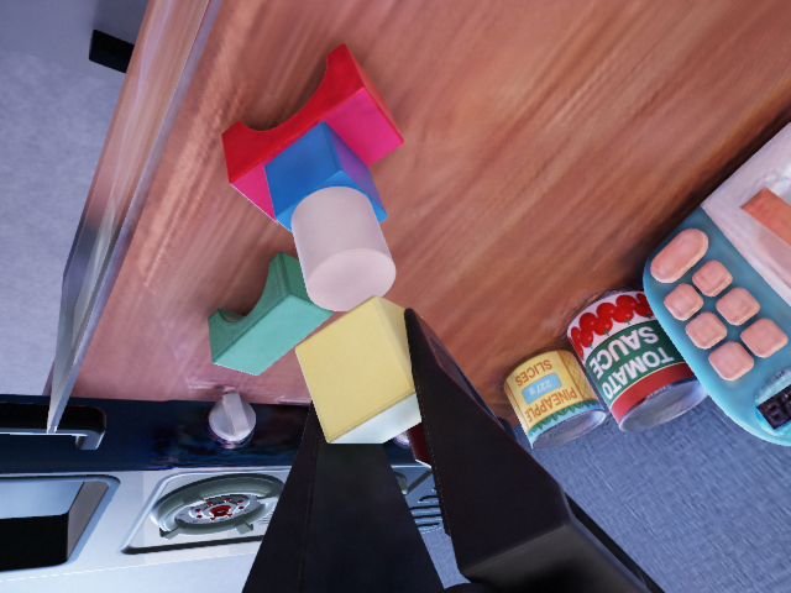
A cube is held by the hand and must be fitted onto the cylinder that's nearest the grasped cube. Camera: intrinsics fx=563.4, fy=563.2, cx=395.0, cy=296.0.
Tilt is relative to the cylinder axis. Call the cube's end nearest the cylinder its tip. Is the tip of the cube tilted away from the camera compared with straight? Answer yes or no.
no
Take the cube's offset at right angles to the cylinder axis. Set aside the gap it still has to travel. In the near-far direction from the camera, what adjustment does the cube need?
Move it farther from the camera.
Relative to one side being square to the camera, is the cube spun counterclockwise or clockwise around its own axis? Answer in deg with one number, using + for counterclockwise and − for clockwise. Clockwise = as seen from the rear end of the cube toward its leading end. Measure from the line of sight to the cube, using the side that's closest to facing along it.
23
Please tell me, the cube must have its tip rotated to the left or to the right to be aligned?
To the right.
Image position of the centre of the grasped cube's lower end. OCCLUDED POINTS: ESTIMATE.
(361, 330)
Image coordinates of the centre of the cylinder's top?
(352, 282)
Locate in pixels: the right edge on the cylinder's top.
(396, 269)
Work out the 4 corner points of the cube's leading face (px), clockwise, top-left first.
(291, 347), (374, 291), (423, 315), (350, 361)
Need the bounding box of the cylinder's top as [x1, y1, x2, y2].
[307, 250, 395, 311]
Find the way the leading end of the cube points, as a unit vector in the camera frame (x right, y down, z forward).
[-0.39, -0.82, 0.42]
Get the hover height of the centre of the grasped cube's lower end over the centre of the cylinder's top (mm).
20
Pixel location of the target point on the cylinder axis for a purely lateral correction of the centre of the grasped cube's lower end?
(368, 332)
